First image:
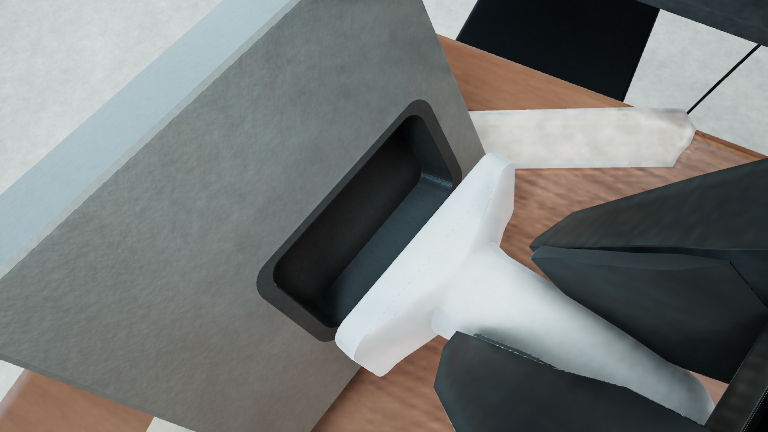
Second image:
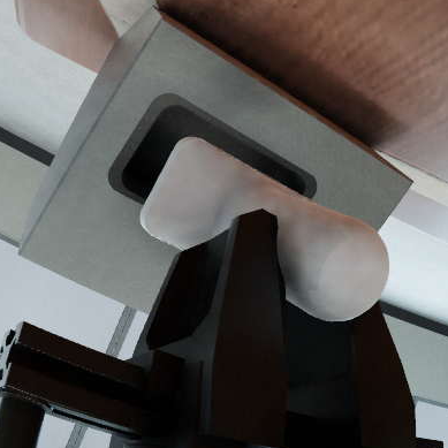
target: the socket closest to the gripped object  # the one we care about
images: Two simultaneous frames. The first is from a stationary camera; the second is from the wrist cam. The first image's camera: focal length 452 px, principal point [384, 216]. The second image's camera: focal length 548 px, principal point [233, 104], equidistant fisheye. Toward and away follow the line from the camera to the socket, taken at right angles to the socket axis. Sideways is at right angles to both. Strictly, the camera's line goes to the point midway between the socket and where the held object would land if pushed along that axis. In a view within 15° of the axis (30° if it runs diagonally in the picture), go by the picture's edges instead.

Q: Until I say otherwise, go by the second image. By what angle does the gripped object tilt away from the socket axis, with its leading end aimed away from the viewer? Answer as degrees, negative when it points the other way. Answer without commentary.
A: 8

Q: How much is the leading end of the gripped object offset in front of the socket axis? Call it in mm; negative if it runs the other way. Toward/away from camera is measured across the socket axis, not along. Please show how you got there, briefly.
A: The second image: leading end at [236, 217], socket at [217, 183]
The first image: leading end at [425, 260], socket at [374, 223]
Let g be the gap along the axis, d the offset away from the second image's camera, and s the offset to the right in the second image
s ≈ 0.6 mm
In the second image it looks 10.2 mm out along the axis: 0.45 g + 0.89 d = 10.2
In the first image it looks 12.9 mm out along the axis: 0.71 g - 0.53 d + 0.46 s = 12.9
Solving: g = 19.1 mm, d = 1.8 mm
Final answer: -1.8

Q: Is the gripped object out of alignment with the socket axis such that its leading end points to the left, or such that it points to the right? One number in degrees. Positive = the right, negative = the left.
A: -15

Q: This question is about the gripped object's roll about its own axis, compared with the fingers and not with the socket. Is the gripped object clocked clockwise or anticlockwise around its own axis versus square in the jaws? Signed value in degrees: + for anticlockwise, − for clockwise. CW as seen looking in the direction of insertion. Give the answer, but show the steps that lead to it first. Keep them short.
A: Across its leading end, its midline runs from [213, 262] to [259, 173]
Square in the fingers, that would run from [213, 262] to [259, 173]
So it's rolled about 0°
Final answer: 0

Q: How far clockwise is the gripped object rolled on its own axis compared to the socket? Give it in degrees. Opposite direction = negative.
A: 0

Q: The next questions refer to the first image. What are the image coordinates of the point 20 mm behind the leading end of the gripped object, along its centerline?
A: [508, 318]

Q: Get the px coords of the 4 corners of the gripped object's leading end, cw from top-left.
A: [493, 141], [495, 205], [366, 364], [326, 337]

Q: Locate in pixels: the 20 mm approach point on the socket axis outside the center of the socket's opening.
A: [435, 256]

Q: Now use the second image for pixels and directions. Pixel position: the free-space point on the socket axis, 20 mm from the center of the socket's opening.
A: [232, 215]

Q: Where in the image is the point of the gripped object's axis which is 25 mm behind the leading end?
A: [283, 241]

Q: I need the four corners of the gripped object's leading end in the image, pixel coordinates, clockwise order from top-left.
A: [182, 129], [326, 210], [284, 292], [132, 224]

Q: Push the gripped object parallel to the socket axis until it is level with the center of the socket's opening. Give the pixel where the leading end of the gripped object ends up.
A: [221, 187]

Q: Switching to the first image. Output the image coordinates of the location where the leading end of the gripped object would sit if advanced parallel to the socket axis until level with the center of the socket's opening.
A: [368, 228]
